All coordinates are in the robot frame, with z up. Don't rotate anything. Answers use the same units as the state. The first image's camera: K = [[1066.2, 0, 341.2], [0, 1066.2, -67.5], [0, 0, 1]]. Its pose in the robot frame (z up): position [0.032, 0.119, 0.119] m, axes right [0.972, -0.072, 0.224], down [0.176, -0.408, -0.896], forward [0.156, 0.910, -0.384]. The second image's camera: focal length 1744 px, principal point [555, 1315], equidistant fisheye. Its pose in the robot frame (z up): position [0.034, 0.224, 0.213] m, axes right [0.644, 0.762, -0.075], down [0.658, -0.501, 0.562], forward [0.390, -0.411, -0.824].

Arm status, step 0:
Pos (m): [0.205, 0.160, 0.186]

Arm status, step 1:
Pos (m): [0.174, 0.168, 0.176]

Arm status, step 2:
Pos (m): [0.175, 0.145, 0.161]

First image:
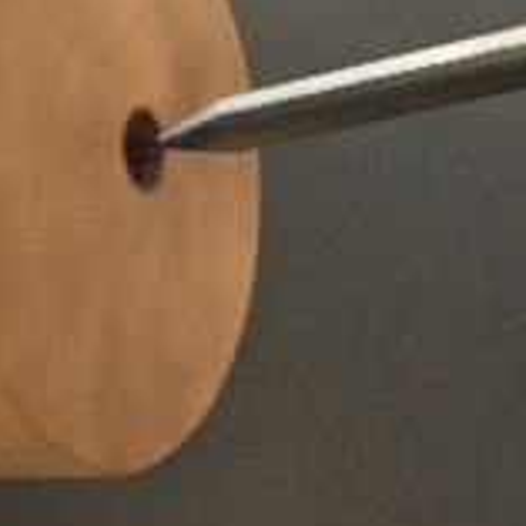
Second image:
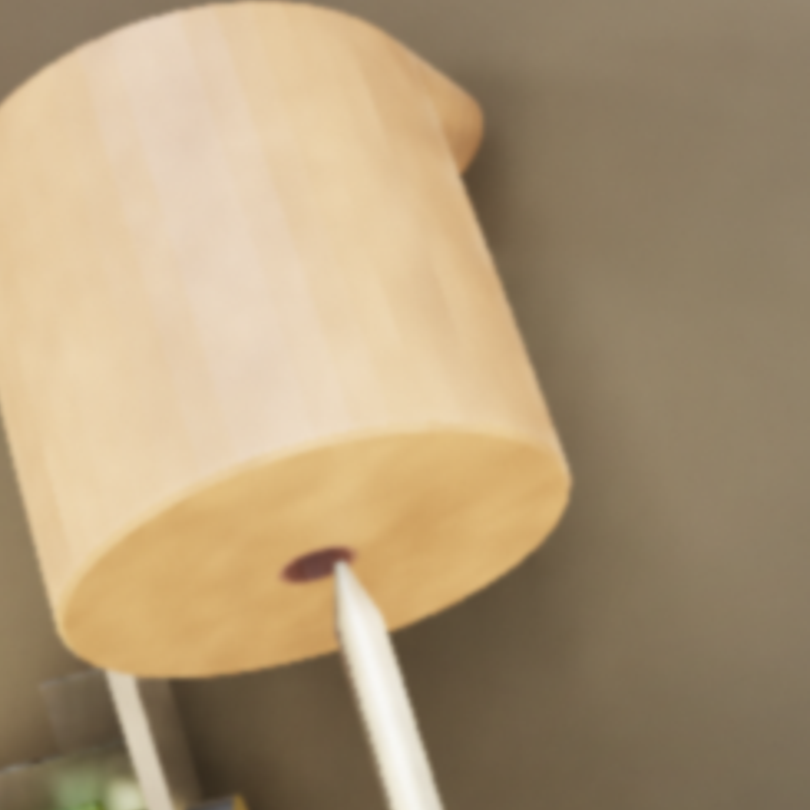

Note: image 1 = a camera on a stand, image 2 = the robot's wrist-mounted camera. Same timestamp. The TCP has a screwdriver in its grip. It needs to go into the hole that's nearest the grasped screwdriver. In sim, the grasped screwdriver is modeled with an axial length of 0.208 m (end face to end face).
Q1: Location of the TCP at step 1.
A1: [0.174, 0.168, 0.176]
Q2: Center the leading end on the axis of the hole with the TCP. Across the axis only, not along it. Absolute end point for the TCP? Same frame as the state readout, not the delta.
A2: [0.174, 0.144, 0.161]
